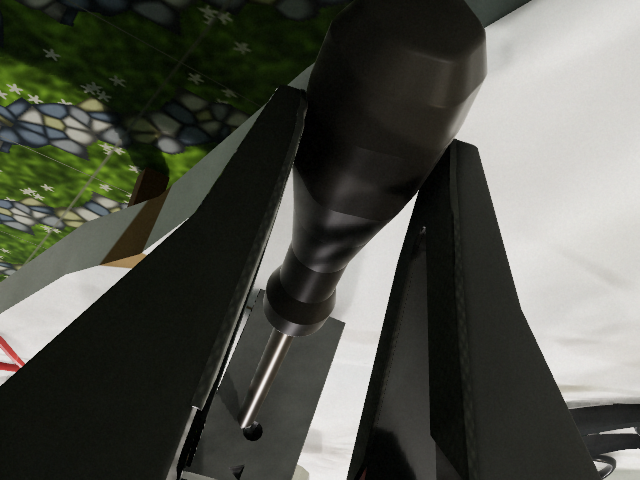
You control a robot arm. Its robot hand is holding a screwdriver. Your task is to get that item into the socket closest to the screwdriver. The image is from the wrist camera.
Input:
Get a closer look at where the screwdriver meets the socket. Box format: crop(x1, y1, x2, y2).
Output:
crop(170, 360, 270, 460)
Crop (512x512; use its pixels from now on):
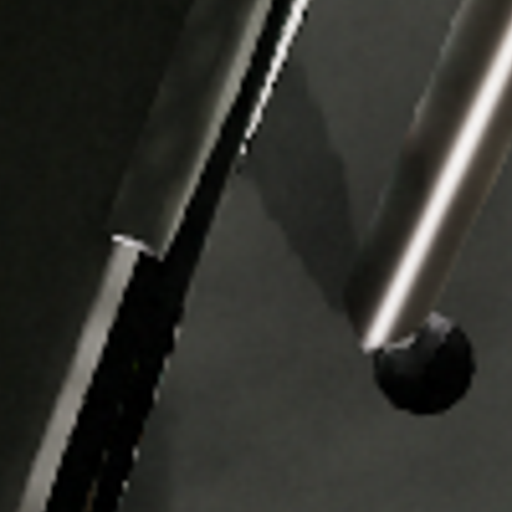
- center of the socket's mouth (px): (424, 363)
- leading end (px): (372, 335)
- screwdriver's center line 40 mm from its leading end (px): (482, 84)
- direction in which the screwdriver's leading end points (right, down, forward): [-0.24, 0.56, 0.79]
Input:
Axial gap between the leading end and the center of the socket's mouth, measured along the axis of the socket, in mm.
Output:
Unclear when looking along the axis: about 0 to 6 mm. A look from the side would settle it.
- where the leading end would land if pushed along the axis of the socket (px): (368, 341)
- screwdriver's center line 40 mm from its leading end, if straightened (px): (447, 191)
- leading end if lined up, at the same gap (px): (428, 357)
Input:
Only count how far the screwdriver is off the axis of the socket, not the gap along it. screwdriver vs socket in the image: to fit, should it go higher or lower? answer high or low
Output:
low
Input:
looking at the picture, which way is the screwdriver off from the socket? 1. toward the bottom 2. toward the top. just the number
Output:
2
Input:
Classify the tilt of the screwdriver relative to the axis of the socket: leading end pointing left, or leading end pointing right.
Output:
left
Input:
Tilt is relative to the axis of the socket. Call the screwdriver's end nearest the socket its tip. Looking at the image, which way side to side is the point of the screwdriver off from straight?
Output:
Left
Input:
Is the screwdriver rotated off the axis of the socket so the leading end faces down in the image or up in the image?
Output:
down
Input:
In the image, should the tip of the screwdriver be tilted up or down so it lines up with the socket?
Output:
up
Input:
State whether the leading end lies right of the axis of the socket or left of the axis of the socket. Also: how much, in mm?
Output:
left, 3.6 mm
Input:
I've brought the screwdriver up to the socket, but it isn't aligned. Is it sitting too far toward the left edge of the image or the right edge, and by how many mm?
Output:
The left edge, 3.6 mm
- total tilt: 9°
